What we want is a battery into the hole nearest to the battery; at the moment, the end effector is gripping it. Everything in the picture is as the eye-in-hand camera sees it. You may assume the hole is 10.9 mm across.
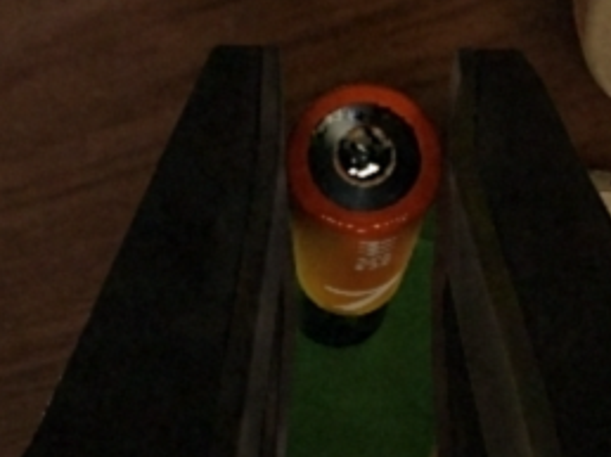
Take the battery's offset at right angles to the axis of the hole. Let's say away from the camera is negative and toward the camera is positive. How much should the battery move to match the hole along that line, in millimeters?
-3 mm
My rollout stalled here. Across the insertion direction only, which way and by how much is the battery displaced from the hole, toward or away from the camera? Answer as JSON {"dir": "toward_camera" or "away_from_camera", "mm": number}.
{"dir": "toward_camera", "mm": 3}
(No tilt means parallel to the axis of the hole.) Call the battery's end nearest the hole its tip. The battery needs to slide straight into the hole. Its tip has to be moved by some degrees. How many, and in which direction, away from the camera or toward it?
12 degrees, toward the camera.
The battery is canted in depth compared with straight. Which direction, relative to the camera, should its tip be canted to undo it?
Toward the camera
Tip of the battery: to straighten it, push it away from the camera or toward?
Toward
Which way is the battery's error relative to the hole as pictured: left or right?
Right
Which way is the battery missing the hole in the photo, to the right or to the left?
It's missing it to the right.
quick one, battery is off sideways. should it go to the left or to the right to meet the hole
to the left
